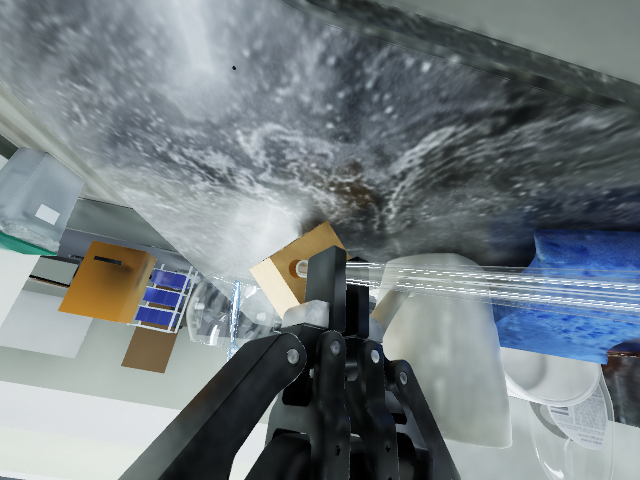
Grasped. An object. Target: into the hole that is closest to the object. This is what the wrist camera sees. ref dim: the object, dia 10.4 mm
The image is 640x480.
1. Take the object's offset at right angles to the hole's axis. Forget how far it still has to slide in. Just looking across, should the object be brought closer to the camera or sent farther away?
closer
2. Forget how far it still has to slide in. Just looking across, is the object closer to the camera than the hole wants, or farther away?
farther away
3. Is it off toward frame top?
No
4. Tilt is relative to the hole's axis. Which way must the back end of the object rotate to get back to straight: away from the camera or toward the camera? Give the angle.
Toward the camera, 2°
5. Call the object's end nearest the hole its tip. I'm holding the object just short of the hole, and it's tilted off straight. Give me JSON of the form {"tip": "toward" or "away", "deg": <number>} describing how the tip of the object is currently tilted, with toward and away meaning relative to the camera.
{"tip": "toward", "deg": 2}
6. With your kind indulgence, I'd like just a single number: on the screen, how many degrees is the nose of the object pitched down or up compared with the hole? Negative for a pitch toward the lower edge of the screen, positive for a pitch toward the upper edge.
+12°
